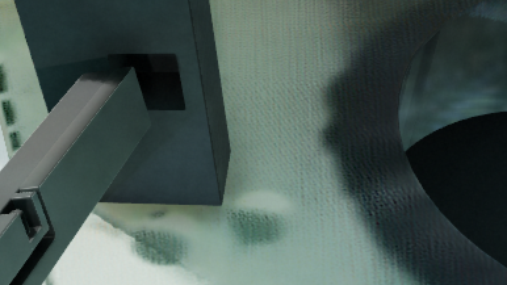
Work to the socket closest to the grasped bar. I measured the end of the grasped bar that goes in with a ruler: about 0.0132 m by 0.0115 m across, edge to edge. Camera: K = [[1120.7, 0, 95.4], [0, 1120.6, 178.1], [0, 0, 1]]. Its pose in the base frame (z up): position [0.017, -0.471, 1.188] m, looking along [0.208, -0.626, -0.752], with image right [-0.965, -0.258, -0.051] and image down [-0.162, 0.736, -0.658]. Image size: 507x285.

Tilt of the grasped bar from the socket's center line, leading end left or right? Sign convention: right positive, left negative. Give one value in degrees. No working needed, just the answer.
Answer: +12.0

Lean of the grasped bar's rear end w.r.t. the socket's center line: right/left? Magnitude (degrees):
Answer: 12.0° left

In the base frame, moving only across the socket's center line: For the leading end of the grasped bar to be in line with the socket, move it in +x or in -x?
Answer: -x
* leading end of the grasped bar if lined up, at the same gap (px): x=139, y=113
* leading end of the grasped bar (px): x=117, y=98

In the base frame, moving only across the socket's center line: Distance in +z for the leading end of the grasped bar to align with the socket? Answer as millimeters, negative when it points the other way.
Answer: -3.6

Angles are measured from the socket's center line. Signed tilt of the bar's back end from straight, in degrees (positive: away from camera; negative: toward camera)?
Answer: -15.4°

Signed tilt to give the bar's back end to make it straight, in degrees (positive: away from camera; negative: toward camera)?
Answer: +15.4°

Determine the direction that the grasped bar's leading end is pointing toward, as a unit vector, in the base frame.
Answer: [-0.09, -0.95, -0.30]

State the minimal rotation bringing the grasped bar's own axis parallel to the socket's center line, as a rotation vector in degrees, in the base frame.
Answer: [-17, -1, 9]
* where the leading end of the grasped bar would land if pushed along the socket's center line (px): x=125, y=68
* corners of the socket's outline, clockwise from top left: x=106, y=54, x=175, y=53, x=186, y=110, x=120, y=109
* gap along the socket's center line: 9.1 mm
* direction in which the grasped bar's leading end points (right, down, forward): [0.35, -0.49, 0.80]
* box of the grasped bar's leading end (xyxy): [82, 65, 152, 130]

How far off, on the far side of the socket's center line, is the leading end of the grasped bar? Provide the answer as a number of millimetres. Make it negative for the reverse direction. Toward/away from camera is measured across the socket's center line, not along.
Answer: -2.6

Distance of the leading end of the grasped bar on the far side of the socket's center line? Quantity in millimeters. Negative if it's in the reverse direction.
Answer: -2.6
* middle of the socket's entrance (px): x=147, y=82

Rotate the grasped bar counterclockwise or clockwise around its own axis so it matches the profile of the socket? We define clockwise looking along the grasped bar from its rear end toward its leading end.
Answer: clockwise

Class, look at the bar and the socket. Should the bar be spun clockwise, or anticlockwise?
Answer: clockwise
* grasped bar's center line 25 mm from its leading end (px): x=72, y=157
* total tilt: 19.4°
